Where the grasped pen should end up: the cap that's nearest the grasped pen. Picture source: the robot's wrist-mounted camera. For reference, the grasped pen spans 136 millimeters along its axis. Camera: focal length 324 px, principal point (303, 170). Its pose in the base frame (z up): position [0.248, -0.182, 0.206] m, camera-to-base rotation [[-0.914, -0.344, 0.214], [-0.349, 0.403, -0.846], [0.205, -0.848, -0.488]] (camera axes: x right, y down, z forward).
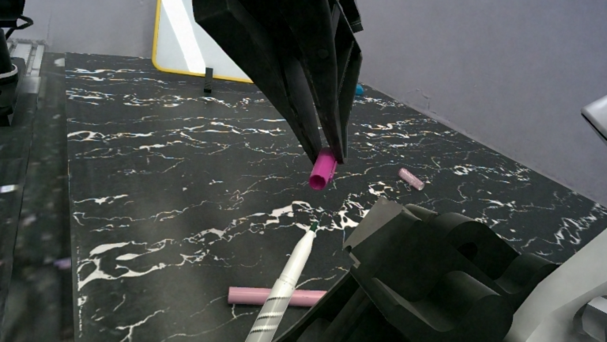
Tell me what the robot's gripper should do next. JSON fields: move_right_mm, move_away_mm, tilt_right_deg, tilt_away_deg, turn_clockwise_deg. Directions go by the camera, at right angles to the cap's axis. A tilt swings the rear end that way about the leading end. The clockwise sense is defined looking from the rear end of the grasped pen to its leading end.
{"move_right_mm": -6.6, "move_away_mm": -8.1, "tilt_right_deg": 7, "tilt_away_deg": -28, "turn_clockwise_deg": 0}
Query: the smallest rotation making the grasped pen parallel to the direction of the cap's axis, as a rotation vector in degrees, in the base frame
[28, 4, 9]
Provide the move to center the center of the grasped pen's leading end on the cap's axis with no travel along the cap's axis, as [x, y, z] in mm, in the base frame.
[6.1, 1.0, 8.4]
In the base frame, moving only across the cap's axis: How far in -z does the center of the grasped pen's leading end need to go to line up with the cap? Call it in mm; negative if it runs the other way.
-8.4
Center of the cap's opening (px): (317, 182)
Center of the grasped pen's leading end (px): (316, 221)
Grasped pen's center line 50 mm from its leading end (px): (272, 312)
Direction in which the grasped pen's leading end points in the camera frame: [0.43, -0.75, 0.50]
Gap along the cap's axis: 24.5 mm
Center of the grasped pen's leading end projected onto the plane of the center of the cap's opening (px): (324, 197)
